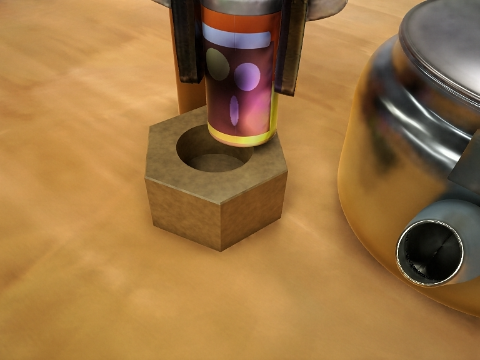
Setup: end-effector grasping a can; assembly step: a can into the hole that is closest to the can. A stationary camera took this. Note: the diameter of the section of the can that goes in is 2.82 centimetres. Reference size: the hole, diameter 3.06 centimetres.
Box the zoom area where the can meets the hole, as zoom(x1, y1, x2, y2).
zoom(80, 0, 340, 260)
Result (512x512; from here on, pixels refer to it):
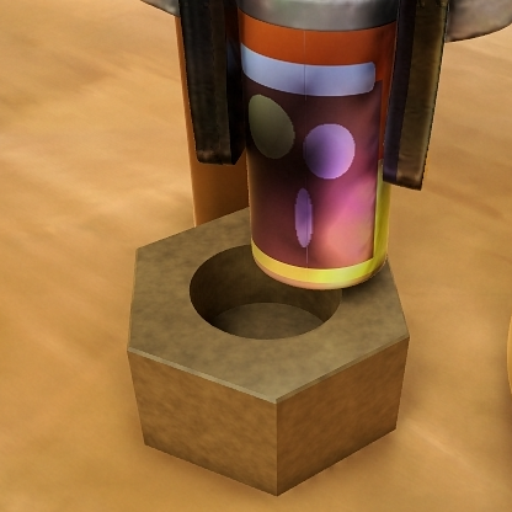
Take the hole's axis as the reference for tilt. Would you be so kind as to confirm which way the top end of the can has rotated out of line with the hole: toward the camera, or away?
Away
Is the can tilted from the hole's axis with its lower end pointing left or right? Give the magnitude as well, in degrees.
1° left
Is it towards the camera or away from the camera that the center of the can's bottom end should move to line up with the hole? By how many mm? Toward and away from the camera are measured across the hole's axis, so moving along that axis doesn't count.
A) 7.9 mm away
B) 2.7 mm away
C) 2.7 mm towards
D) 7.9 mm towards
D
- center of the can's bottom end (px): (318, 256)
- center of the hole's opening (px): (265, 288)
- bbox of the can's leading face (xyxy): [252, 223, 384, 294]
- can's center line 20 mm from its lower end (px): (322, 167)
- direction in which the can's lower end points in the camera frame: [-0.04, 0.78, 0.63]
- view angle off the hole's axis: 50°
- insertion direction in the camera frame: [-0.03, 0.71, 0.70]
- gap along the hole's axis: 2.1 mm
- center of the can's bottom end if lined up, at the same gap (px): (265, 280)
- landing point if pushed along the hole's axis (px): (318, 264)
